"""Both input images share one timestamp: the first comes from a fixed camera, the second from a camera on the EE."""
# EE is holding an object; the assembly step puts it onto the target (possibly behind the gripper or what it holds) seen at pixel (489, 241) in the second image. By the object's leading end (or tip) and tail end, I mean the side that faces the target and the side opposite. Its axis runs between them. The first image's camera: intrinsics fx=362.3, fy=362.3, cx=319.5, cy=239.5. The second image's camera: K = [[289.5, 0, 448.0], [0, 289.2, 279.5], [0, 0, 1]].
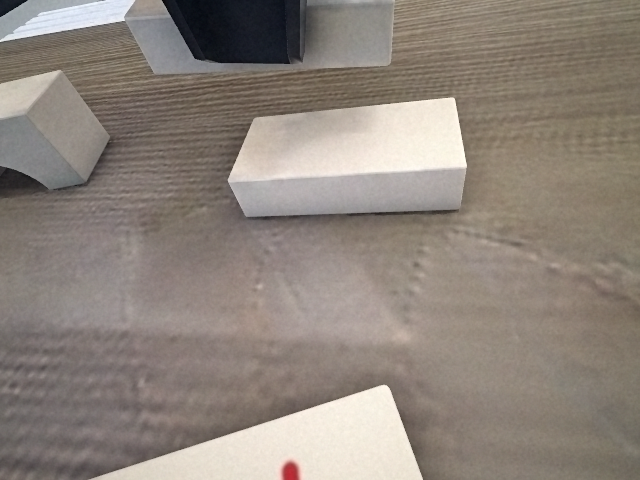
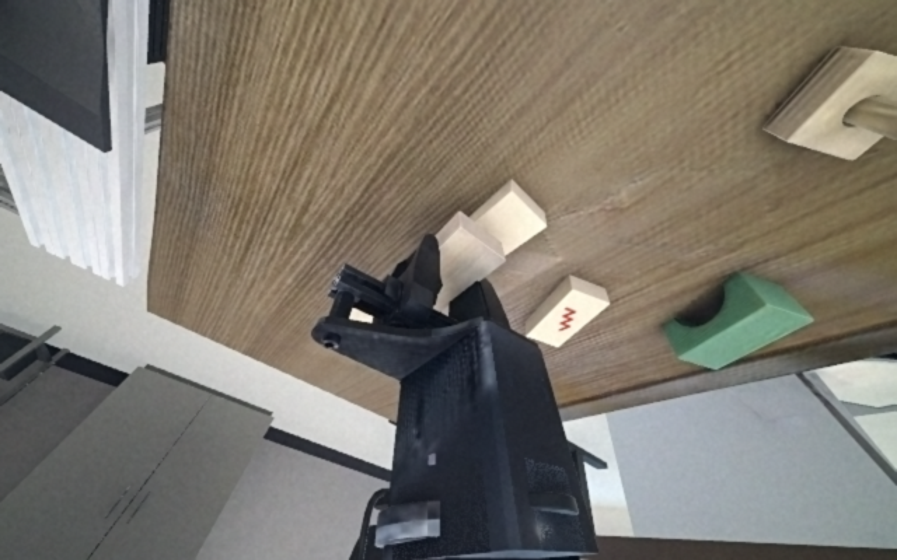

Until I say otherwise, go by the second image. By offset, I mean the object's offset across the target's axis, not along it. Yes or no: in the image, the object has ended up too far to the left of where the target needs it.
Yes

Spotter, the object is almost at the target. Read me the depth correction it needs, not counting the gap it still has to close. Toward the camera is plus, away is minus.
+3 mm

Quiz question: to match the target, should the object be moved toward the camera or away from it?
Toward it

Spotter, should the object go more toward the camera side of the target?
Yes

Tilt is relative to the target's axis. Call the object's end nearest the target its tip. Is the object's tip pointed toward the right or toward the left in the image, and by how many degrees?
Toward the left, 9°
